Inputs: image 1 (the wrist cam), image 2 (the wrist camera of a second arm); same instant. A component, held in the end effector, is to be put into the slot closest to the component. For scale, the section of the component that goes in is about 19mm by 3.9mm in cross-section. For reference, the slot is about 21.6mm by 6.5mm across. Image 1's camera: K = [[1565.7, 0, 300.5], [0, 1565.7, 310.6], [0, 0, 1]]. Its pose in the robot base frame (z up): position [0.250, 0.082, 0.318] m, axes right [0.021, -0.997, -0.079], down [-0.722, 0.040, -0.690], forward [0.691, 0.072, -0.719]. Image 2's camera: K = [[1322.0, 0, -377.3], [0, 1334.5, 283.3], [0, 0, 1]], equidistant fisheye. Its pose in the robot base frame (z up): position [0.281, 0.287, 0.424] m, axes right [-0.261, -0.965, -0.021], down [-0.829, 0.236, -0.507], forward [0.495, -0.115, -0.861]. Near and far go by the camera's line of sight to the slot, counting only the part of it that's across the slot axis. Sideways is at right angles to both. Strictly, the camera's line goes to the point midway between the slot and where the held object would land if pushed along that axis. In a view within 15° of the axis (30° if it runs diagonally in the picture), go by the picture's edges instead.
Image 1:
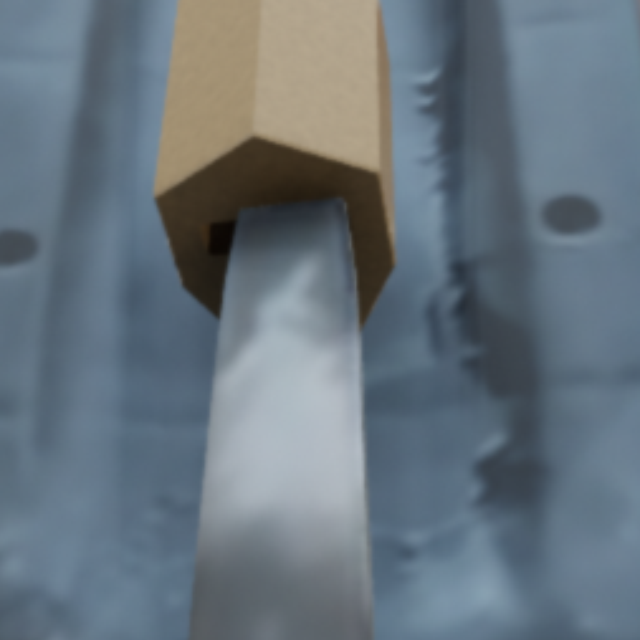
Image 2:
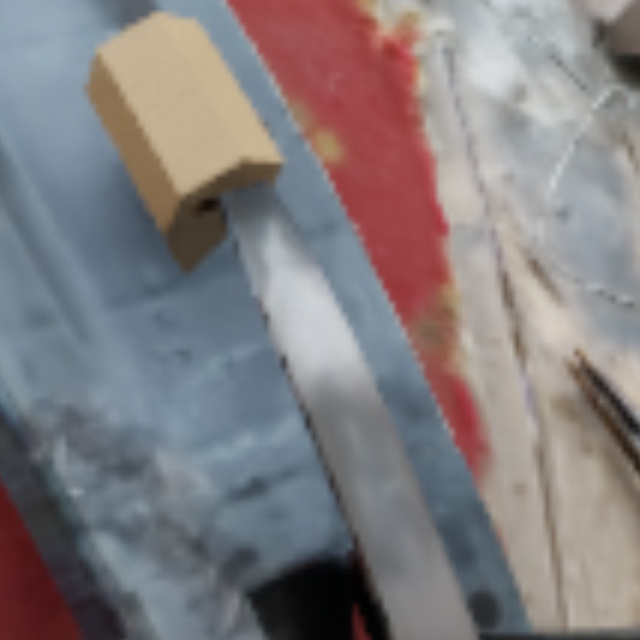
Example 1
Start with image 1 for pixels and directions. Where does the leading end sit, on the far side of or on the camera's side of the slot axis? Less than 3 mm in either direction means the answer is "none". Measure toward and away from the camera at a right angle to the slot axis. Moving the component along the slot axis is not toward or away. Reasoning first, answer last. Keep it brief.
Image 1: leading end at [292, 207], slot at [276, 232]
Image 2: leading end at [241, 187], slot at [224, 200]
Let g be the gap along the axis, d the offset away from image 1's camera, and s the offset to the right in image 1
s ≈ 2.1 mm
In image 1 it looks -3.6 mm out along the axis: 0.69 g + 0.73 d = -3.6
In image 2 it looks -0.5 mm out along the axis: 0.93 g + 0.28 d + 0.26 s = -0.5
Solving: g = 0.5 mm, d = -5.4 mm
Answer: Camera's side

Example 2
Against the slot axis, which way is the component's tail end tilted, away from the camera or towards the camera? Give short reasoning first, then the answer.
If it were straight, the component would be seen about 42° from end-on
It's seen about 48° from end-on
Its tail end leans 48 - 42 = 6° away from the camera, so its leading end points towards the camera
Answer: Away
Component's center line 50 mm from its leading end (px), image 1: [283, 518]
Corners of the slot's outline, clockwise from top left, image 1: [197, 224], [348, 208], [355, 241], [207, 256]
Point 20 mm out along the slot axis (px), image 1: [272, 336]
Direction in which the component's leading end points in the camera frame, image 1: [0.02, -0.78, 0.62]
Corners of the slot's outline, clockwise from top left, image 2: [192, 204], [262, 182], [255, 196], [185, 218]
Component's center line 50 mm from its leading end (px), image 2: [325, 369]
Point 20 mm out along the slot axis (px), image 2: [260, 266]
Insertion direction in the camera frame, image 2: [-0.26, -0.83, 0.49]
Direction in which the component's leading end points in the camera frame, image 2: [-0.26, -0.87, 0.41]
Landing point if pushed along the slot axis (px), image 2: [240, 185]
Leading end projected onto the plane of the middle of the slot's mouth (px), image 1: [292, 204]
